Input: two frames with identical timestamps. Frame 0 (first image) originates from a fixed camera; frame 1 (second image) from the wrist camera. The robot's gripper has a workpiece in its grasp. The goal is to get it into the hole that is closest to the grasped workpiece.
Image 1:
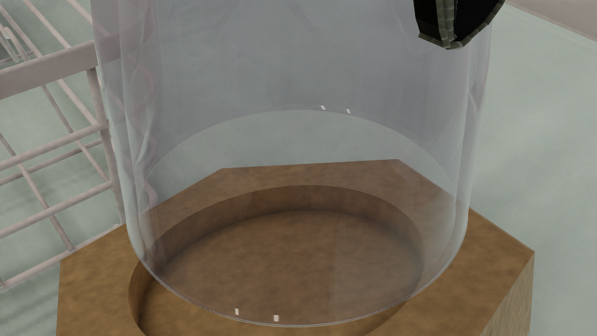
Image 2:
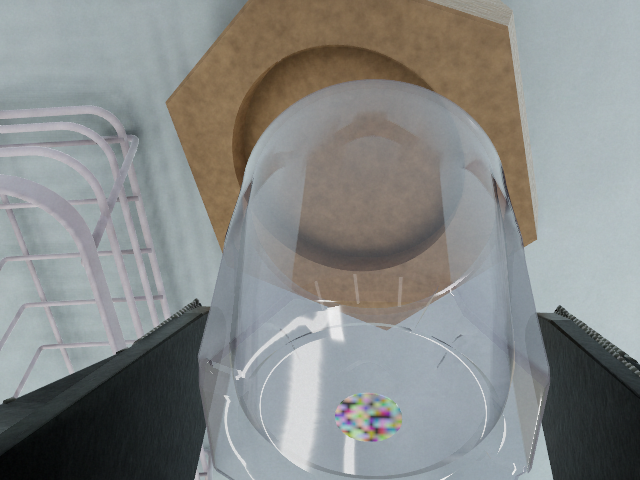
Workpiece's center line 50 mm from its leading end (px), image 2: (369, 302)
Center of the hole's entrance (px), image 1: (275, 254)
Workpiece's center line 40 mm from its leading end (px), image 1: (295, 41)
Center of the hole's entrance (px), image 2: (342, 168)

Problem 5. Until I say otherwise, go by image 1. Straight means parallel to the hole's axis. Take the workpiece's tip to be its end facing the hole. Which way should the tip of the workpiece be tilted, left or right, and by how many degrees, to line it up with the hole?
Right, 6 degrees

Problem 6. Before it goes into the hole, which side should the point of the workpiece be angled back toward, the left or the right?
It should be angled back toward the right.
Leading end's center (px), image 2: (372, 207)
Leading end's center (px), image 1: (296, 193)
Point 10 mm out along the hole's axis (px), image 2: (333, 179)
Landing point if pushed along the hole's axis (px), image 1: (310, 281)

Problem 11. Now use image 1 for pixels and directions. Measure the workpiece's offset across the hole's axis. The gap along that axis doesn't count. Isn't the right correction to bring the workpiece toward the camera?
No

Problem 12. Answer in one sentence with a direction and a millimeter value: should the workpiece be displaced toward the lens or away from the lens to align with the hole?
It should be displaced 15 mm away from the lens.
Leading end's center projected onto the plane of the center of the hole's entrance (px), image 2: (390, 174)
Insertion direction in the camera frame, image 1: [0.14, 0.89, 0.43]

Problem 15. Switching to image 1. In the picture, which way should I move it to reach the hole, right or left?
left

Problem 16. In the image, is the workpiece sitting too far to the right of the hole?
Yes
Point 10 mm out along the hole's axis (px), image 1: (270, 225)

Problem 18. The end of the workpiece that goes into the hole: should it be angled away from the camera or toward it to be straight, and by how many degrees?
Toward the camera, 12°

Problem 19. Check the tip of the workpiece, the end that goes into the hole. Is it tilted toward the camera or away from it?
Away from it

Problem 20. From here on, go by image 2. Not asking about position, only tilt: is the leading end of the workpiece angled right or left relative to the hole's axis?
Left

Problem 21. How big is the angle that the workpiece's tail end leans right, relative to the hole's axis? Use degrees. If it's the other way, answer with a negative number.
13
